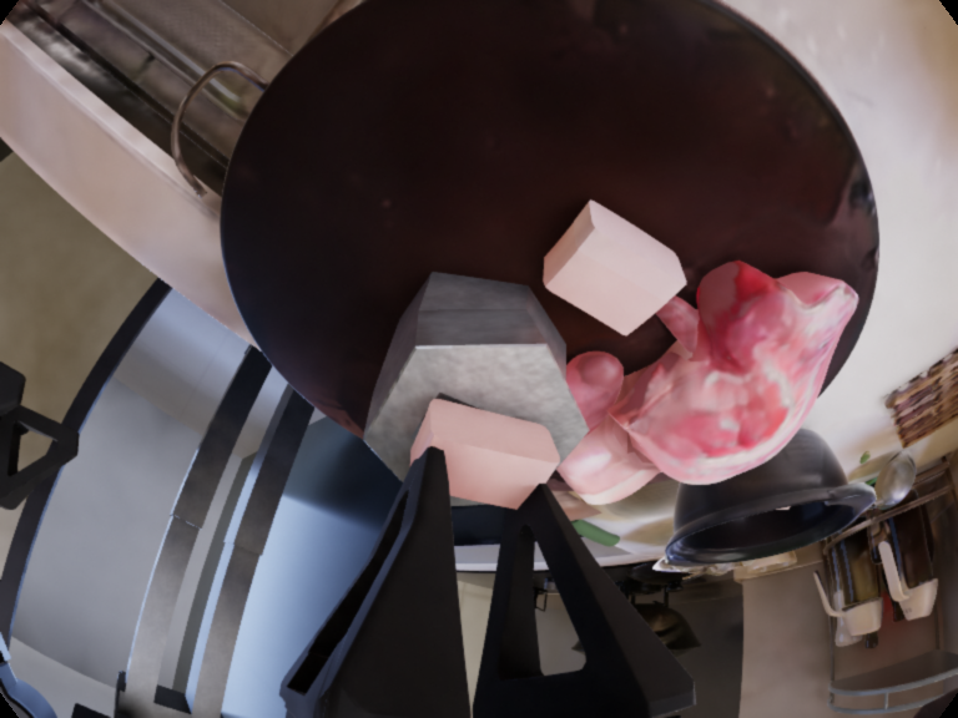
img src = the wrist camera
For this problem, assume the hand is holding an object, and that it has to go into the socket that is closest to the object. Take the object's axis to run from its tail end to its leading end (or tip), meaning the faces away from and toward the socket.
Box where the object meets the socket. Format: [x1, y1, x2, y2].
[380, 260, 650, 530]
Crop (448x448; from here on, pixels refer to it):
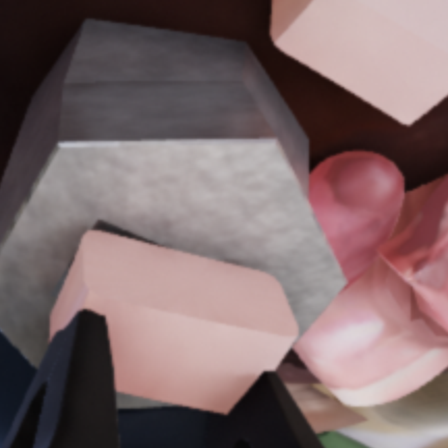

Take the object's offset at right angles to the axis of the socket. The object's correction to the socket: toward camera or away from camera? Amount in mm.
Away from camera, 3 mm.

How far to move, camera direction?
3 mm away from the camera.

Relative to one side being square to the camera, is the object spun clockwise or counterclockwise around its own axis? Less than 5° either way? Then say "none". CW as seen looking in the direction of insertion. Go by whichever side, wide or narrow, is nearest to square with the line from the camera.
clockwise

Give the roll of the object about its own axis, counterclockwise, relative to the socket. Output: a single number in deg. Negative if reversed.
9

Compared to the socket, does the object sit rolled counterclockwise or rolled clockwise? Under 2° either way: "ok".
counterclockwise

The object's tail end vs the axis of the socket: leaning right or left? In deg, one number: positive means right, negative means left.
0

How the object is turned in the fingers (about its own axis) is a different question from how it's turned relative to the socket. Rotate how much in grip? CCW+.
-7°

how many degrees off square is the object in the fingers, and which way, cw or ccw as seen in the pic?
7° ccw
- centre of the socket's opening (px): [164, 295]
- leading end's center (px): [164, 292]
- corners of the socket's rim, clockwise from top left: [101, 213], [276, 291], [216, 362], [48, 296]
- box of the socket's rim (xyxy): [48, 213, 276, 362]
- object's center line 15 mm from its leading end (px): [173, 345]
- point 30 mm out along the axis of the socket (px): [183, 408]
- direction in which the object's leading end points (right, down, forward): [-0.11, -0.46, 0.88]
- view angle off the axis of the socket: 39°
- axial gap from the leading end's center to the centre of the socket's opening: 2 mm
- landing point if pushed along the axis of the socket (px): [163, 285]
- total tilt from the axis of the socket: 1°
